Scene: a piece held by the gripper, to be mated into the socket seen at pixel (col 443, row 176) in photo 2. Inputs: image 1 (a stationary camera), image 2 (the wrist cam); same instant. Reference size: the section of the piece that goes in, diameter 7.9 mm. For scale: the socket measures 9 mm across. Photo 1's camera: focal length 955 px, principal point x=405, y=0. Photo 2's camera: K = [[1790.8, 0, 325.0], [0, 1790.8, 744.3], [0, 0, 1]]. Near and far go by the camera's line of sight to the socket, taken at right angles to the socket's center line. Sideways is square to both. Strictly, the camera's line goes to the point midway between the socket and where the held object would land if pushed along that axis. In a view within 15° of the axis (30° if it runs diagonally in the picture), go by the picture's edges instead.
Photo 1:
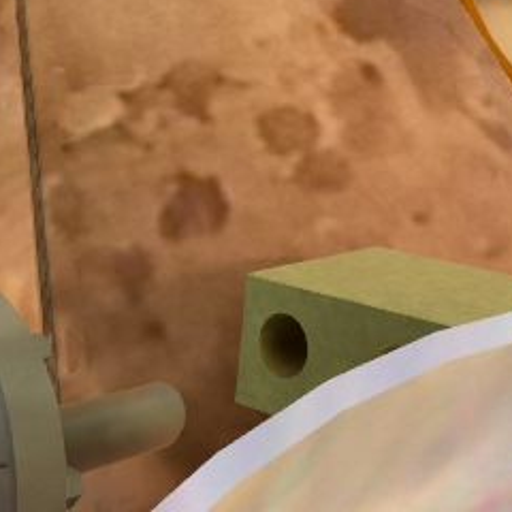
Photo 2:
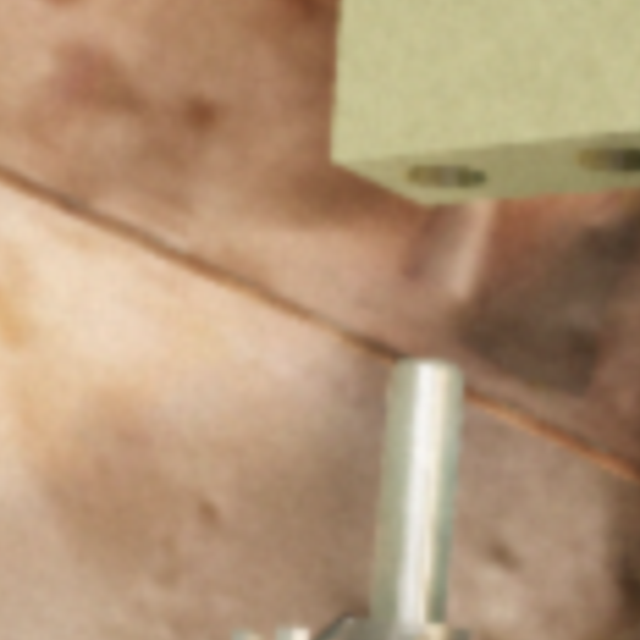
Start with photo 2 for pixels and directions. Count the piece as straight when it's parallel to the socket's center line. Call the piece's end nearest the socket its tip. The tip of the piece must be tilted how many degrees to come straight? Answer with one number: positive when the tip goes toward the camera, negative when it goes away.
+4°
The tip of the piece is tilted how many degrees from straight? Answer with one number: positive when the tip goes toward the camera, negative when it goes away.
-4°
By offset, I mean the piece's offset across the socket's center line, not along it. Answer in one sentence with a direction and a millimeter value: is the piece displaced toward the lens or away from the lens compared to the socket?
It is displaced 7 mm away from the lens.
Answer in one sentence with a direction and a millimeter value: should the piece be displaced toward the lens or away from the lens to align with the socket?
It should be displaced 7 mm toward the lens.
